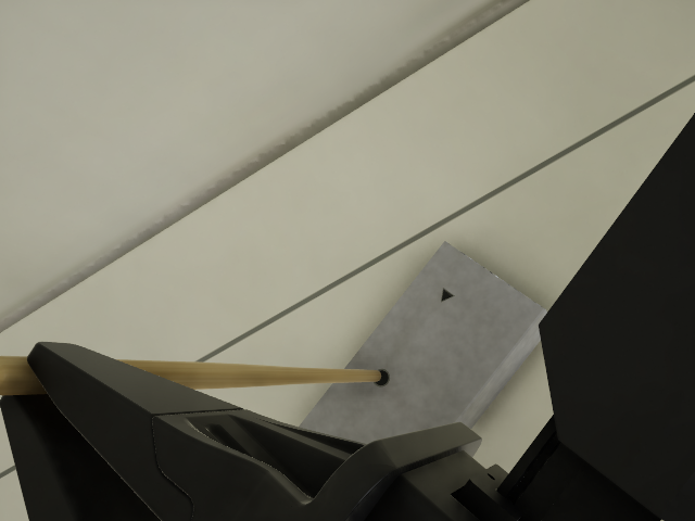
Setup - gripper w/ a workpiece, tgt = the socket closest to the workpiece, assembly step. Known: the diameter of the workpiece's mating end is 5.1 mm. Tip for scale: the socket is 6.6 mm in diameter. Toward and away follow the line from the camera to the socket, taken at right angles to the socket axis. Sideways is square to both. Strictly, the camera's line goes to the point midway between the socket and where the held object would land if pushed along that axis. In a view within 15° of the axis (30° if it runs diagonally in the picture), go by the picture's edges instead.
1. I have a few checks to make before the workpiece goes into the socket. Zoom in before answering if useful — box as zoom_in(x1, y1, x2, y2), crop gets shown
zoom_in(310, 300, 420, 410)
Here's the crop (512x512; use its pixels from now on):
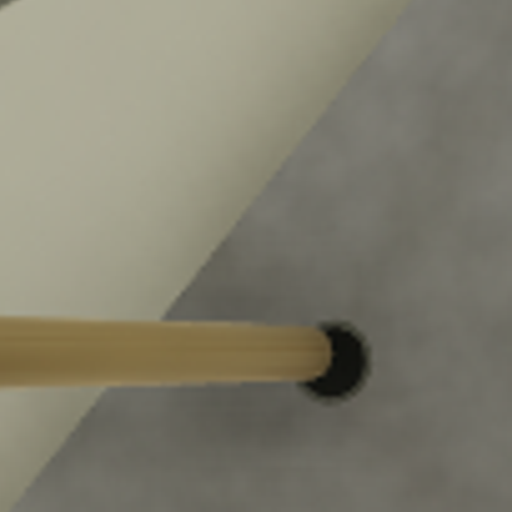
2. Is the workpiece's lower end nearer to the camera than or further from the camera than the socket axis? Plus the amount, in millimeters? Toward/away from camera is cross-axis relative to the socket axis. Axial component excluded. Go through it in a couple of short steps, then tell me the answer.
Leading end at (309, 352), socket at (331, 362)
Gap along the axis ≈ 2.1 mm
Pushed straight in, it lands at (316, 357)
Its miss has a component of 15.8 px further from the camera
Scale that way ≈ 9.91 px/mm
Offset = 15.8 / 9.91 = 1.6 mm
=> Further, 1.6 mm
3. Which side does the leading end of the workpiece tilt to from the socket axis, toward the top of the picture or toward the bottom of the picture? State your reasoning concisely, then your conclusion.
Leading end at (309, 352)
50 mm back along its center line: (100, 352)
If it were straight, that would be at (95, 238)
The difference has a component of 97.9 px toward the bottom of the picture
At about 12.66 px/mm, that's 97.9 / 12.66 = 7.7 mm
Its back end leans asin(7.7 / 50) = 9° that way, so its leading end points toward the top of the picture
=> Up
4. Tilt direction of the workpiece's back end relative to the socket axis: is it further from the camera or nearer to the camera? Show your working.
Leading end at (309, 352)
50 mm back along its center line: (100, 352)
If it were straight, that would be at (95, 238)
The difference has a component of 52.6 px nearer to the camera
At about 11.25 px/mm, that's 52.6 / 11.25 = 4.7 mm
Its back end leans asin(4.7 / 50) = 5° that way, so its leading end points further from the camera
=> Nearer
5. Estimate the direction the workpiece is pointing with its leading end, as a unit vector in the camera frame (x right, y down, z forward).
[0.37, 0.15, 0.92]
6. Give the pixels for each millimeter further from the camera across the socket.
9.9
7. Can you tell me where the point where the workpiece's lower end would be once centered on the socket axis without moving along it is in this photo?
(324, 358)
